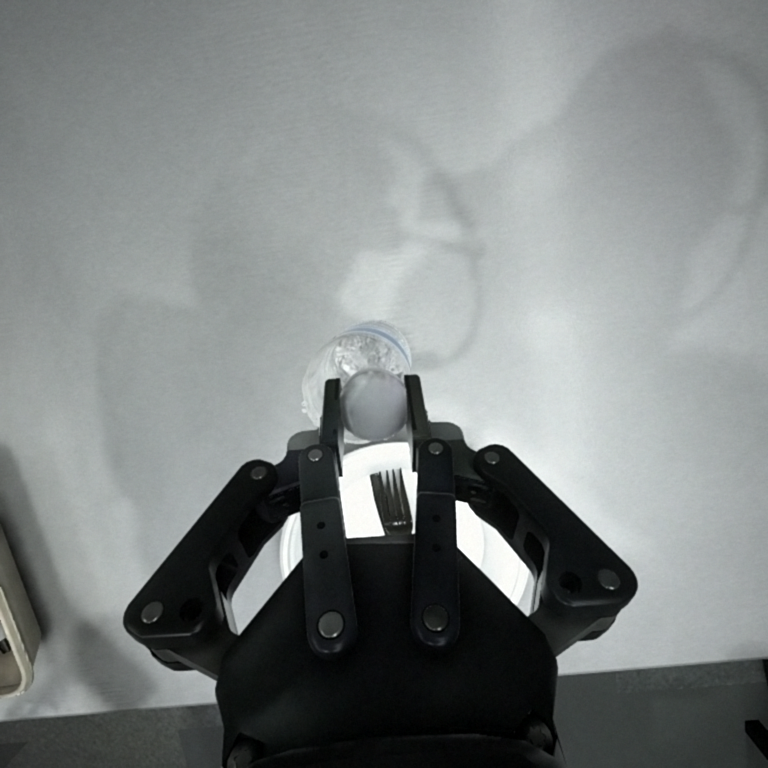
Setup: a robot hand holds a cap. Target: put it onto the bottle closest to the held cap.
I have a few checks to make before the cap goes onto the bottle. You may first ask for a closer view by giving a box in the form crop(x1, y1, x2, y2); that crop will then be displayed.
crop(280, 320, 450, 490)
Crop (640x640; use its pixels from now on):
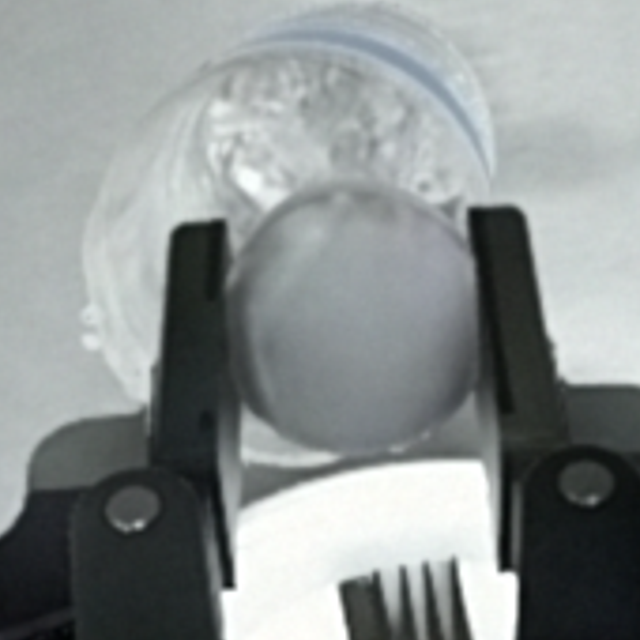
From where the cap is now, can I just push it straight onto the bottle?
No. Swing the cap's back end 4° left, pivoting on its leading end. Move the cap 13.4 mm left and 6.9 mm down in the image. Then guide it straight on.
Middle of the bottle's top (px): [247, 344]
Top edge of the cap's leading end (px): [354, 176]
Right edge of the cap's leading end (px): [483, 303]
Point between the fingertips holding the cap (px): [352, 277]
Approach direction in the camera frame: [0.04, -0.19, 0.98]
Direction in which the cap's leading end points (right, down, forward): [-0.02, -0.18, 0.98]
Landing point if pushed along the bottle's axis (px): [358, 290]
